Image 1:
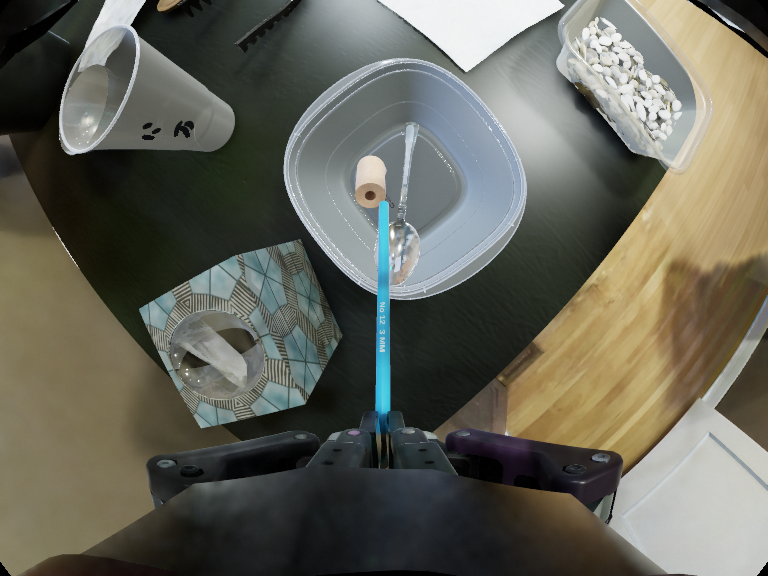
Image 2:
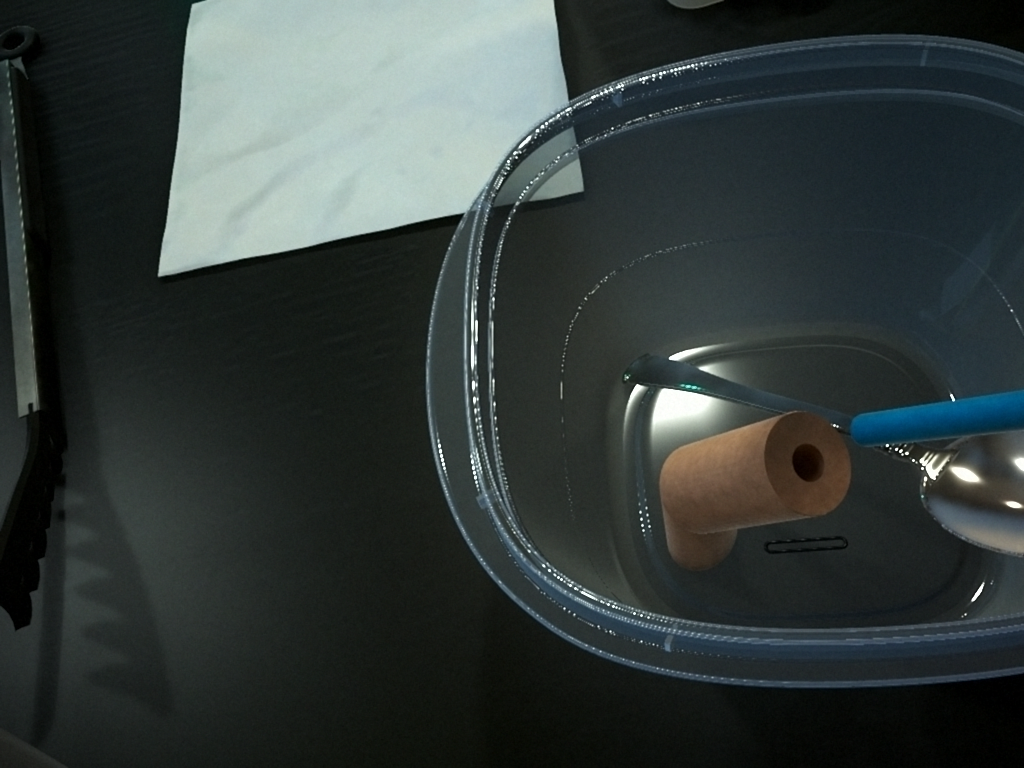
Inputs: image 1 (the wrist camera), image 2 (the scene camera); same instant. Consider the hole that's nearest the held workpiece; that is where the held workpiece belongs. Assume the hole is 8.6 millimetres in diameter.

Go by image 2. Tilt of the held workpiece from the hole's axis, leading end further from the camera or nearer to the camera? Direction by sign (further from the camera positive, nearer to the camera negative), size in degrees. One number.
-2
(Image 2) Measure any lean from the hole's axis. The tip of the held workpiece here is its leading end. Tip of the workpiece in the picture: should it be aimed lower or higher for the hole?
lower
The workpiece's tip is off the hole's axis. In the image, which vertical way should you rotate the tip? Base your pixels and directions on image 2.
Down
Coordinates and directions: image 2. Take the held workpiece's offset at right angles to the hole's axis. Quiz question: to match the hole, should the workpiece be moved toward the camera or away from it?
Toward it
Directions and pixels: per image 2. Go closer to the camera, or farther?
Closer.
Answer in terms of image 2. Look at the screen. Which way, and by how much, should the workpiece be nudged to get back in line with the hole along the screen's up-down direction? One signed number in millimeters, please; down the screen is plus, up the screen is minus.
+3.9 mm
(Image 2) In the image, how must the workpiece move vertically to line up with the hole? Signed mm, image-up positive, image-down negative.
-3.9 mm
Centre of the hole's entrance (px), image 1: (370, 195)
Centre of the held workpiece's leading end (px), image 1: (383, 203)
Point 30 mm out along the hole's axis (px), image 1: (370, 219)
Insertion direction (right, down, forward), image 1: [-0.02, -0.76, 0.65]
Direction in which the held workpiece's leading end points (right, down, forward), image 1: [0.00, -0.82, 0.57]
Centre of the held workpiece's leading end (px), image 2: (860, 431)
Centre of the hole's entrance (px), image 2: (808, 462)
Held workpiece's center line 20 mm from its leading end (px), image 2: (933, 421)
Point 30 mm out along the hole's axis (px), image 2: (906, 439)
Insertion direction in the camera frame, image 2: [-0.36, 0.22, 0.90]
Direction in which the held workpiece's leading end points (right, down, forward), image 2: [-0.41, 0.13, 0.90]
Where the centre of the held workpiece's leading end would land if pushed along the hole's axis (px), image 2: (836, 437)
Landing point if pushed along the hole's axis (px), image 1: (383, 197)
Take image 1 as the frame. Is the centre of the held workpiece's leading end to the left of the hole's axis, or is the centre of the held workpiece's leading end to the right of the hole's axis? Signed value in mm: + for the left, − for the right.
-10.0
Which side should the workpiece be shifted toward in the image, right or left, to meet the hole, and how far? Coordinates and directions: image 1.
Left, 10.0 mm
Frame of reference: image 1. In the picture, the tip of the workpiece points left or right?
right
